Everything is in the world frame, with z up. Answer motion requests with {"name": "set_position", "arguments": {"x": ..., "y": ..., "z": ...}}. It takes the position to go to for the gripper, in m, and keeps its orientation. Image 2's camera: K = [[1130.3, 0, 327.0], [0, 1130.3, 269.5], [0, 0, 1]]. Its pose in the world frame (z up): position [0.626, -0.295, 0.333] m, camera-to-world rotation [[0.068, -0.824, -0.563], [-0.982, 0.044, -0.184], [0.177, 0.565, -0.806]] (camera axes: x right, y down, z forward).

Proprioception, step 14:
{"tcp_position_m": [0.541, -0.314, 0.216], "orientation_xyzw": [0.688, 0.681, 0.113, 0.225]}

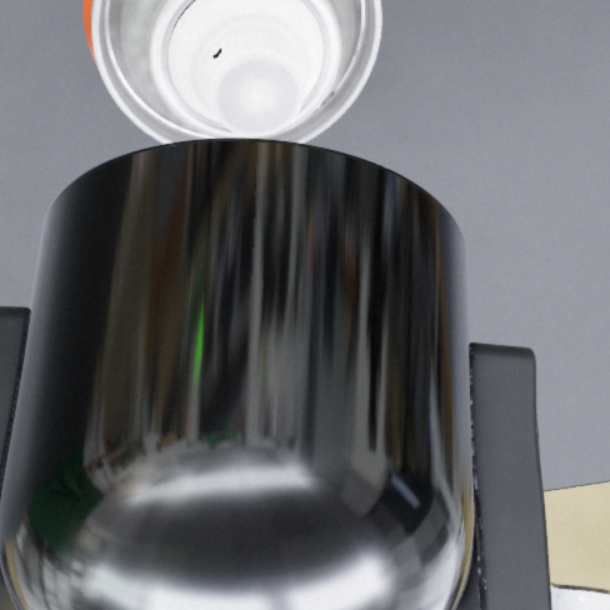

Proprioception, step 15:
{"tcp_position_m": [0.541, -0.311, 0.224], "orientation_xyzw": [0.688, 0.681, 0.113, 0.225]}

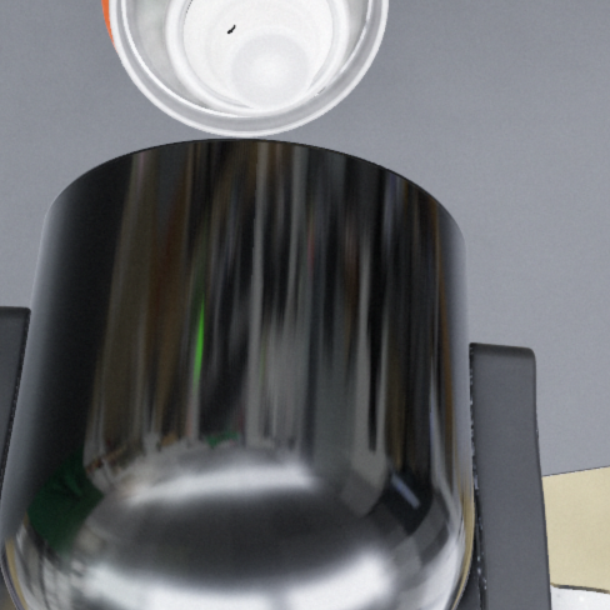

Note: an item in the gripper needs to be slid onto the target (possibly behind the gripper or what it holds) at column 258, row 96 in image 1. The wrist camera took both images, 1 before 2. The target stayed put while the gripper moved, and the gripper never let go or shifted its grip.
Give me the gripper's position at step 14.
[0.541, -0.314, 0.216]
